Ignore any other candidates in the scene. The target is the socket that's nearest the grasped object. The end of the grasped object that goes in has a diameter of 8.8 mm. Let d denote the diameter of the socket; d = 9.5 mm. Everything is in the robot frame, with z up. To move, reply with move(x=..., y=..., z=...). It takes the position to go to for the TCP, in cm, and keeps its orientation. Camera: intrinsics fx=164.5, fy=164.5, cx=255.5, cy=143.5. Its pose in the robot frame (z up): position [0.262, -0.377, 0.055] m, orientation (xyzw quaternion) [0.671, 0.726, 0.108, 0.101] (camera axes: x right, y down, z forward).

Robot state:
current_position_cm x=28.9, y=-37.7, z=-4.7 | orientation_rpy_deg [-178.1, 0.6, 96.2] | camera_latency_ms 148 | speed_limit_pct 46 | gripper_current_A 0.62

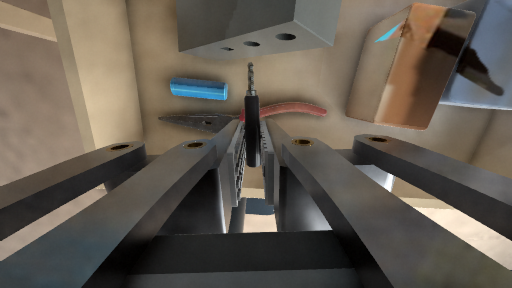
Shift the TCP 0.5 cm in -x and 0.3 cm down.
move(x=28.4, y=-37.7, z=-5.0)

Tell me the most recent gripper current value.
0.62 A
